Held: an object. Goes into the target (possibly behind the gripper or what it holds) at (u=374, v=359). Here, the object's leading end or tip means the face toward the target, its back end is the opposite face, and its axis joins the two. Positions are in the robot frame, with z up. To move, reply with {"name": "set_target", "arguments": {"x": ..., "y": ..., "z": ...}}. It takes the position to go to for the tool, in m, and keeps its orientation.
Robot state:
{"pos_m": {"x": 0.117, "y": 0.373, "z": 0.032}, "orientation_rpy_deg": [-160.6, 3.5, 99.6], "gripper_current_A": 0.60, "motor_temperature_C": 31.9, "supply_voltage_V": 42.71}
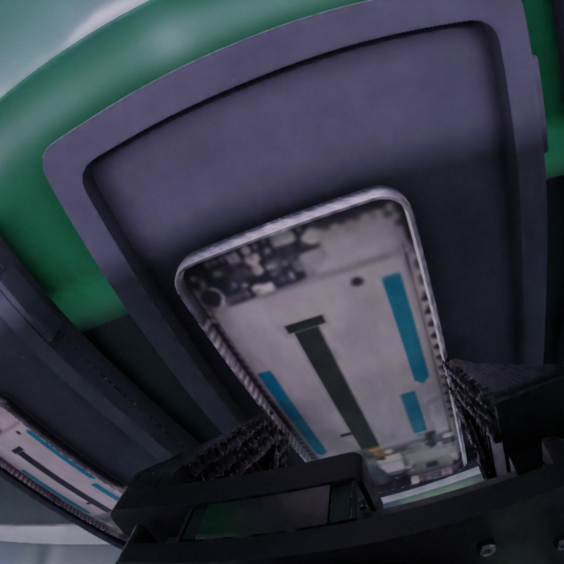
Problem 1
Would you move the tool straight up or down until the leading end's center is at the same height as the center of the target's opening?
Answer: {"name": "set_target", "arguments": {"x": 0.117, "y": 0.373, "z": 0.026}}
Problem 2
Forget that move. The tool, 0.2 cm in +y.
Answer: {"name": "set_target", "arguments": {"x": 0.117, "y": 0.375, "z": 0.032}}
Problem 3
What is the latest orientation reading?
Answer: [-160.6, 3.5, 99.6]
